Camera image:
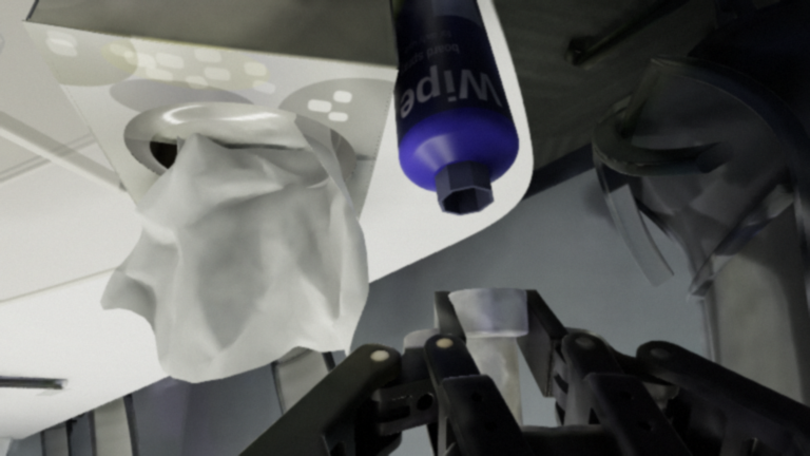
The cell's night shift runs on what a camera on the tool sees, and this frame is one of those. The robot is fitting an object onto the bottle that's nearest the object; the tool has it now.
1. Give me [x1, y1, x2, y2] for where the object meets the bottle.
[360, 150, 630, 420]
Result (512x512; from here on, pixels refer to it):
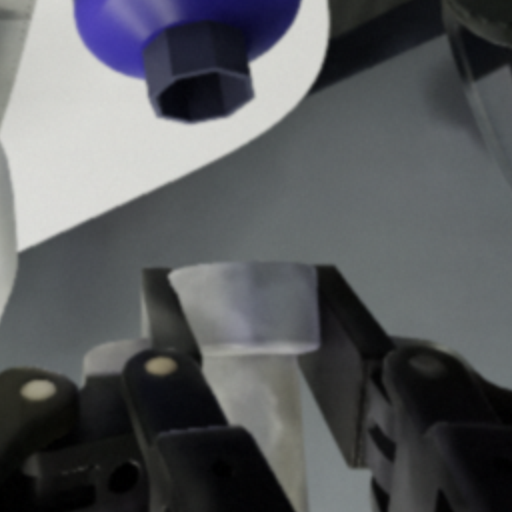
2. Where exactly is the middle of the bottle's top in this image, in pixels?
(202, 97)
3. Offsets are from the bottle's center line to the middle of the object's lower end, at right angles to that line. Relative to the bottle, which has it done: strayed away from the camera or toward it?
away
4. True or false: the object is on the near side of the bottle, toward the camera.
False
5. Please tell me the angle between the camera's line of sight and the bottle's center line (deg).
60 degrees
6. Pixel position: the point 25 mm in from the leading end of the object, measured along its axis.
(250, 405)
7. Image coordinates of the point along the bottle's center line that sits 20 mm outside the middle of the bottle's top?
(216, 183)
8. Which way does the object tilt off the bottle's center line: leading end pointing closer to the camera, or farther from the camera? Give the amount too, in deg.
closer, 10 degrees
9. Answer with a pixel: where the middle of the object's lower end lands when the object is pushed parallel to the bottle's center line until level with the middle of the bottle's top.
(213, 109)
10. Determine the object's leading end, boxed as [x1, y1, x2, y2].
[167, 260, 316, 281]
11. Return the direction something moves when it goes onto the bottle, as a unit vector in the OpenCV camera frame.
[-0.08, -0.88, 0.46]
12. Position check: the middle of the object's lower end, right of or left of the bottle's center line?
right
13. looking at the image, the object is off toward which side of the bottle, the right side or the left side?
the right side
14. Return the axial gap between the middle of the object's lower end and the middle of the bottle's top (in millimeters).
36.9 mm
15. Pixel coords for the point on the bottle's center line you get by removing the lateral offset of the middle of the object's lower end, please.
(229, 263)
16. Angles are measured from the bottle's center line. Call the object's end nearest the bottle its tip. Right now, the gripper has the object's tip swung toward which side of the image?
Right
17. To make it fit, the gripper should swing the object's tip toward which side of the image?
Left
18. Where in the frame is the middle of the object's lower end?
(241, 271)
